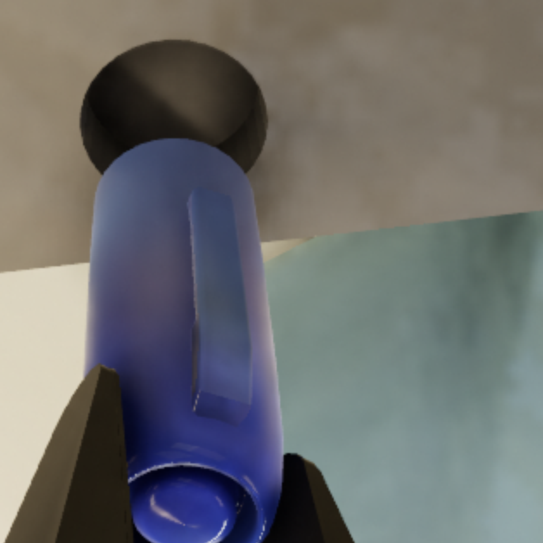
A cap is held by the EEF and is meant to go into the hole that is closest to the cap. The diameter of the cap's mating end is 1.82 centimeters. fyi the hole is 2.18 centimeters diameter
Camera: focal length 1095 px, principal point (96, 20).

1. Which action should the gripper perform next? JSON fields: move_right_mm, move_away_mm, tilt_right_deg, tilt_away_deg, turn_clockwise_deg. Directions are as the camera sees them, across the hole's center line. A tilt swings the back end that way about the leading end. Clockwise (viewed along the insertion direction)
{"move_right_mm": 0.3, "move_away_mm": -7.2, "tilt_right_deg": 0, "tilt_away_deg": 0, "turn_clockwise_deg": 0}
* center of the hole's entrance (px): (173, 124)
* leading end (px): (174, 204)
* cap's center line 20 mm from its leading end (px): (178, 319)
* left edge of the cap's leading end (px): (94, 206)
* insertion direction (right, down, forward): [0.04, -0.41, 0.91]
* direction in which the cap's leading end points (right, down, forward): [0.04, -0.41, 0.91]
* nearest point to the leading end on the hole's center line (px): (174, 149)
